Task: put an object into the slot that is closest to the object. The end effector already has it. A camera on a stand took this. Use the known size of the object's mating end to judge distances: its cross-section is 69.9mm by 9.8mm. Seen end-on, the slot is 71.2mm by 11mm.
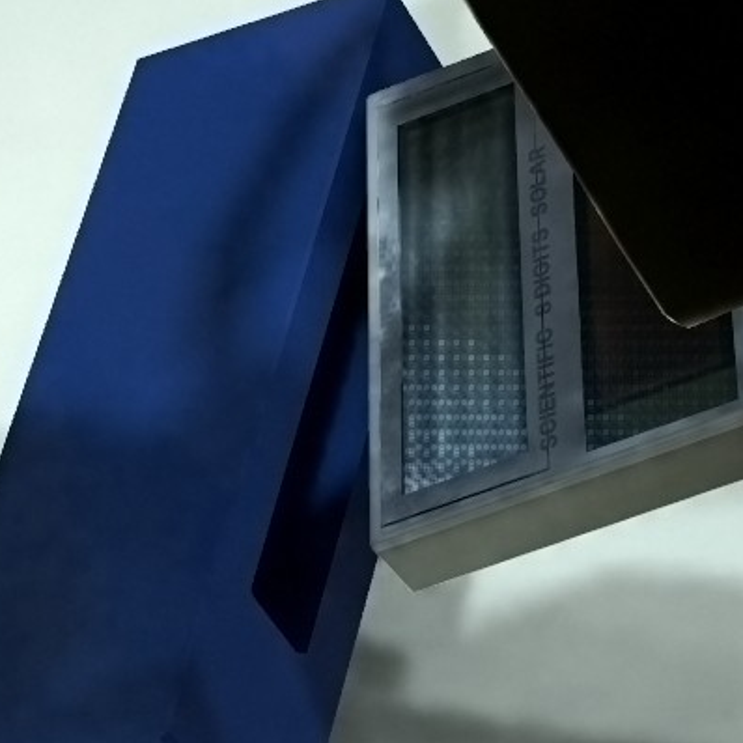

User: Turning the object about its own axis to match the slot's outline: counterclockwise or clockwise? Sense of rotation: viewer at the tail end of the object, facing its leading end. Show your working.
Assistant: Across its leading end, its midline runs from [366, 311] to [404, 369]
Matched to the slot, that would run from [366, 308] to [404, 371]
So it's rolled about 6° counterclockwise
So: clockwise
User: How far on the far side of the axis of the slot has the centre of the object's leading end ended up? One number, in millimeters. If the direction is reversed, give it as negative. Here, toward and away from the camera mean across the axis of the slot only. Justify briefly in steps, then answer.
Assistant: Leading end at [385, 340], slot at [342, 395]
Gap along the axis ≈ 5.5 mm
Pushed straight in, it lands at [340, 353]
Its miss has a component of 9.2 px to the far side
Scale that way ≈ 4.23 px/mm
Offset = 9.2 / 4.23 = 2.2 mm
So: 2.2
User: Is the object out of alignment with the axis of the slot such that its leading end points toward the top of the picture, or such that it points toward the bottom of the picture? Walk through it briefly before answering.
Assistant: Leading end at [385, 340]
20 mm back along its center line: [559, 276]
If it were straight, that would be at [553, 291]
The difference has a component of 13.1 px toward the top of the picture
At about 9.68 px/mm, that's 13.1 / 9.68 = 1.4 mm
Its tail end leans asin(1.4 / 20) = 4° that way, so its leading end points toward the bottom of the picture
So: down
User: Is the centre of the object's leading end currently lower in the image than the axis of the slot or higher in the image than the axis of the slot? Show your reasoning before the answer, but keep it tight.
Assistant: Leading end at [385, 340], slot at [342, 395]
Gap along the axis ≈ 5.5 mm
Pushed straight in, it lands at [340, 353]
Its miss has a component of 41.3 px toward the top of the picture
Scale that way ≈ 9.52 px/mm
Offset = 41.3 / 9.52 = 4.3 mm
So: higher
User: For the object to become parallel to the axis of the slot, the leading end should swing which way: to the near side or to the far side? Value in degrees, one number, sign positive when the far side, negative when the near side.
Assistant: 9
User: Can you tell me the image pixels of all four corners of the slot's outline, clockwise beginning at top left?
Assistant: [380, 144], [427, 218], [302, 667], [250, 591]
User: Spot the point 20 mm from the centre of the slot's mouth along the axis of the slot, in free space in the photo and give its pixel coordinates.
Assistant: [510, 347]
